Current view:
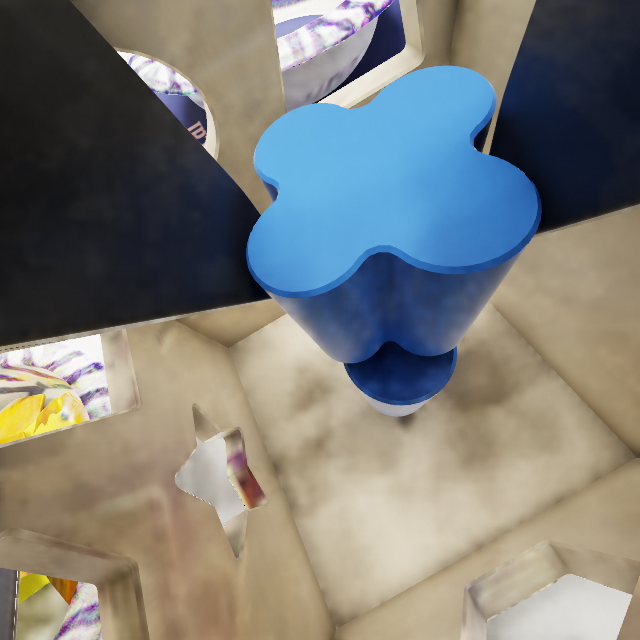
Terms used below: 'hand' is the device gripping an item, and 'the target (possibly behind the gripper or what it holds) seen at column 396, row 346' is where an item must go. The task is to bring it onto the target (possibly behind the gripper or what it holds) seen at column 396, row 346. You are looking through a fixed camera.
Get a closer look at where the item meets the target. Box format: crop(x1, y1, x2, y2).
crop(160, 90, 550, 480)
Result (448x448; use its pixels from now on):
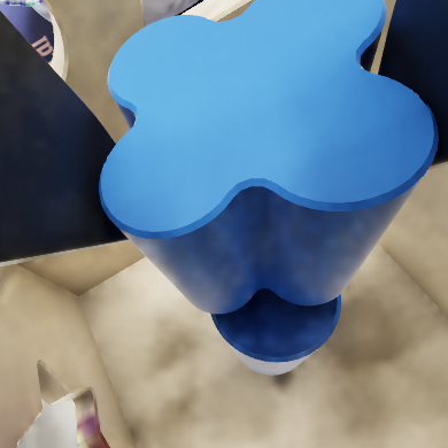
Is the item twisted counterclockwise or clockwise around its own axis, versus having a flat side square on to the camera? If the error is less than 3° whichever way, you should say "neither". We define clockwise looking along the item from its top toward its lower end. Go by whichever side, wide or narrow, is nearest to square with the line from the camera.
neither
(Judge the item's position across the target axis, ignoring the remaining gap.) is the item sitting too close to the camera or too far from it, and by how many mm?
too far from the camera, 13.7 mm
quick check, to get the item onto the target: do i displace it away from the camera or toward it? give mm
toward the camera, 13.7 mm
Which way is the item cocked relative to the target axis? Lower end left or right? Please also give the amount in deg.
right, 1°
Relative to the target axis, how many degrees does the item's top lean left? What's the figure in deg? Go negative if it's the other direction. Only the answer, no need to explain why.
+1
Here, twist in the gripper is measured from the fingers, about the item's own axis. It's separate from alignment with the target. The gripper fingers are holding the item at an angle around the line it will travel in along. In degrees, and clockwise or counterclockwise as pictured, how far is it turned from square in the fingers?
3 degrees, clockwise
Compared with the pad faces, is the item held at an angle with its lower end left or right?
left
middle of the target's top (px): (271, 294)
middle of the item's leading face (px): (256, 233)
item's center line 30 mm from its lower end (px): (245, 143)
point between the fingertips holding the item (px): (261, 171)
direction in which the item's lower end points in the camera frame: [0.26, 0.35, 0.90]
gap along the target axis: 3.5 mm
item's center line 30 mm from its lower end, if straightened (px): (250, 141)
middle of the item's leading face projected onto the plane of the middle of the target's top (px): (256, 239)
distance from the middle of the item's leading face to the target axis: 14.1 mm
